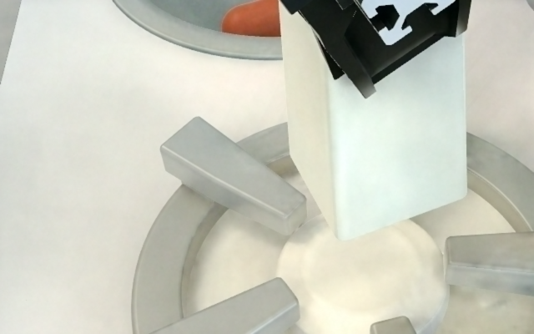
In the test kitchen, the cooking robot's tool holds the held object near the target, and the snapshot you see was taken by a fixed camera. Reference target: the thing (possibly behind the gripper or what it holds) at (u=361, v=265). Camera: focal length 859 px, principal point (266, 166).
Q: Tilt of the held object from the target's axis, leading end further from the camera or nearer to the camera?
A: nearer

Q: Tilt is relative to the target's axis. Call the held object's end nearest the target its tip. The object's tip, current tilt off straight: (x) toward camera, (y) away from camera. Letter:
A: x

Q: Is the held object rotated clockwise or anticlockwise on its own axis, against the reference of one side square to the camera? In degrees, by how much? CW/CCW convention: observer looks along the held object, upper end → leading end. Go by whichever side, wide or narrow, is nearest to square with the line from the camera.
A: 23.0° anticlockwise

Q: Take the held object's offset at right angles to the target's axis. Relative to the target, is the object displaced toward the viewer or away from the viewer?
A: Away from the viewer

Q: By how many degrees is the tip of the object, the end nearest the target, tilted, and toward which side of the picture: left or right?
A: 2.8° to the right

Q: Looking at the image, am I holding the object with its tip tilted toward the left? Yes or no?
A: No

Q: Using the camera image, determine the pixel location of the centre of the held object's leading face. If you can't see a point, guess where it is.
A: (375, 173)

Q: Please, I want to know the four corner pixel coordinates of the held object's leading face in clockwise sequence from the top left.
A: (287, 152), (406, 110), (470, 196), (339, 245)

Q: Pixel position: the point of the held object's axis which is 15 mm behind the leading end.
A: (373, 129)

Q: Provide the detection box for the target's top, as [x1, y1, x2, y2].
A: [298, 215, 424, 320]

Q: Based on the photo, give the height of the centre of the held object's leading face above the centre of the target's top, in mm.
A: 38.6

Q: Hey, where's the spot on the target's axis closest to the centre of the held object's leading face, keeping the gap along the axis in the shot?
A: (361, 175)

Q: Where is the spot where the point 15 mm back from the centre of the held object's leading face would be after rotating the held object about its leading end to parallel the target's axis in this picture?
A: (376, 131)

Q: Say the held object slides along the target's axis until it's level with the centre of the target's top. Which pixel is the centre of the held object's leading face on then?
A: (372, 263)

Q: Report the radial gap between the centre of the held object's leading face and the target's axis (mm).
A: 3.3
